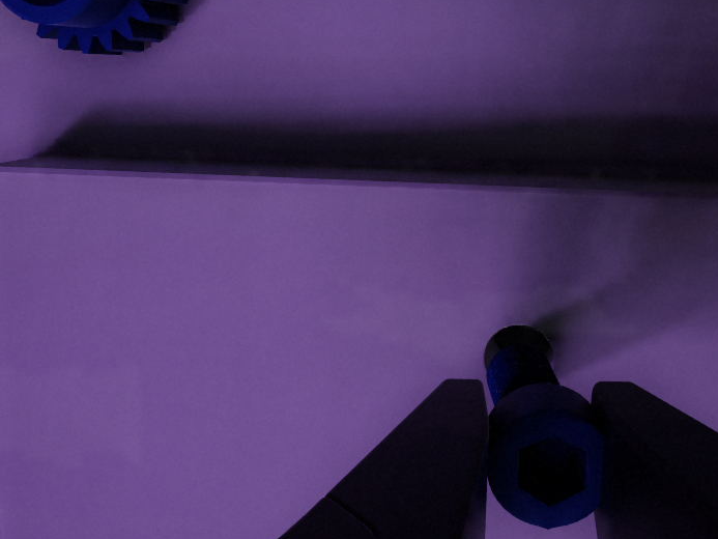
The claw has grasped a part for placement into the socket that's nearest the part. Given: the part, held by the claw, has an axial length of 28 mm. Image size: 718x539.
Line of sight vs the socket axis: 16.8 degrees
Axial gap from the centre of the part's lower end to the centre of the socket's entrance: 4.0 mm
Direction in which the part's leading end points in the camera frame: [-0.01, -0.21, 0.98]
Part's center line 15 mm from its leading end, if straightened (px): (512, 414)
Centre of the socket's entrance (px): (518, 359)
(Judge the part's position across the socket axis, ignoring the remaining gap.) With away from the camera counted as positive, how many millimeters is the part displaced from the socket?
0.7 mm
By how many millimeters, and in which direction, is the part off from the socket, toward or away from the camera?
0.7 mm away from the camera
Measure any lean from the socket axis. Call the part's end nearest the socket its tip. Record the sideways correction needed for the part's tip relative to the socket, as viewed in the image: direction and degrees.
Right, 7.5°
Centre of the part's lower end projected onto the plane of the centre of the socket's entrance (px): (520, 364)
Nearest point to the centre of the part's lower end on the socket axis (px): (517, 368)
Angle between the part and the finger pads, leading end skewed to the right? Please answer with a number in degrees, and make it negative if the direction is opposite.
0.3
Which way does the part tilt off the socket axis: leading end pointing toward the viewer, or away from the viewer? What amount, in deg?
1.2 degrees toward
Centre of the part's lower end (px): (518, 373)
